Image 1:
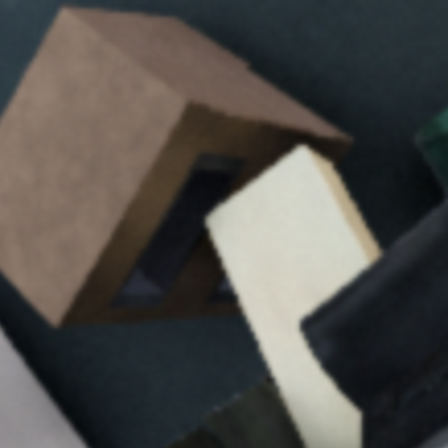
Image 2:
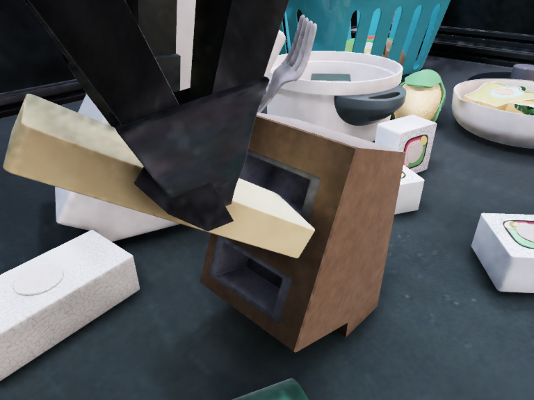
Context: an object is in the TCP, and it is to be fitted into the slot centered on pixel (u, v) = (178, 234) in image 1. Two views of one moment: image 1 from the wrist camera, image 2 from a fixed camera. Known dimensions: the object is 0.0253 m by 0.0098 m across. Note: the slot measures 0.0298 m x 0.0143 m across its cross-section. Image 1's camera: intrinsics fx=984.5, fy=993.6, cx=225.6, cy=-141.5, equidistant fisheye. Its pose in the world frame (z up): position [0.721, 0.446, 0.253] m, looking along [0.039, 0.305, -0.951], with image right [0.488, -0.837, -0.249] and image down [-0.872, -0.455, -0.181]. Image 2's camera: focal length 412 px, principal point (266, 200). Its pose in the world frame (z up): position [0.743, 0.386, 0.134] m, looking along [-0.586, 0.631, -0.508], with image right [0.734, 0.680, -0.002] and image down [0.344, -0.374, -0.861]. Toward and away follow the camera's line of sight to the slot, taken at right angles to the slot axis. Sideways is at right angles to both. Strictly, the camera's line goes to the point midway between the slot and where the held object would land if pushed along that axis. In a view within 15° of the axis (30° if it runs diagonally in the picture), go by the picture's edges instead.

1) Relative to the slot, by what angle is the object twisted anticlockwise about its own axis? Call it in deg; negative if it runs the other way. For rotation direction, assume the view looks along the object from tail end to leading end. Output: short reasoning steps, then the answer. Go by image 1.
Across its leading end, its midline runs from (217, 224) to (316, 150)
Matched to the slot, that would run from (222, 226) to (311, 147)
So it's rolled about 8° clockwise
Answer: -8

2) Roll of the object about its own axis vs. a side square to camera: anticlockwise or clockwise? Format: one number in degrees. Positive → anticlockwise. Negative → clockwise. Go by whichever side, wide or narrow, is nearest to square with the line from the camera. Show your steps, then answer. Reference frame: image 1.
Across its leading end, its midline runs from (217, 224) to (316, 150)
Square to the camera, that would run from (207, 216) to (324, 159)
So it's rolled about 20° anticlockwise
Answer: 20

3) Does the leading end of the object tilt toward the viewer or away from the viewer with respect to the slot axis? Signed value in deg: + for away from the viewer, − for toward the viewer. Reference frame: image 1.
8

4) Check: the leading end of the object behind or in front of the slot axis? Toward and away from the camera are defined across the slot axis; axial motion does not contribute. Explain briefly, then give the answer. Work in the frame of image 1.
Image 1: leading end at (266, 188), slot at (178, 234)
Image 2: leading end at (288, 224), slot at (270, 185)
Let g be the gap along the axis, d the offset away from image 1's camera, and s the offset downward in image 1
s ≈ -17.7 mm
In image 1 it looks 7.2 mm out along the axis: 0.88 g + 0.47 d + 0.02 s = 7.2
In image 2 it looks 12.2 mm across the axis (down is positive): 0.79 d - 0.62 s = 12.2
Solving: g = 7.8 mm, d = 1.6 mm
Answer: Behind

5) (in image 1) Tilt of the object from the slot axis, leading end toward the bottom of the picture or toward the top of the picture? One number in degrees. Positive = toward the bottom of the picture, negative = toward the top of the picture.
-23

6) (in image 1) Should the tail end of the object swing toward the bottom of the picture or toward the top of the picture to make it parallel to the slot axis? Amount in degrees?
Up, 23°

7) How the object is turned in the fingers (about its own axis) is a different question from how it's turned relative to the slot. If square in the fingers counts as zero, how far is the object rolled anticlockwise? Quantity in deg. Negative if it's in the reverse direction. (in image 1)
0
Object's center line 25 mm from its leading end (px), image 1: (317, 291)
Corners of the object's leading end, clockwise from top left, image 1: (203, 217), (303, 142), (328, 158), (230, 231)
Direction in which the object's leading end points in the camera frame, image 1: [-0.34, -0.54, 0.77]
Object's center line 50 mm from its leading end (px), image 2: (133, 169)
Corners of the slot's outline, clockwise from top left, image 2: (244, 152), (310, 179), (298, 221), (235, 190)
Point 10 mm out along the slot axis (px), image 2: (250, 186)
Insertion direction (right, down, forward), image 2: [0.64, -0.05, 0.77]
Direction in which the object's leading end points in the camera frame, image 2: [0.77, 0.30, 0.57]
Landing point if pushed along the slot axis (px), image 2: (302, 222)
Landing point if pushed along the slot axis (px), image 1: (237, 167)
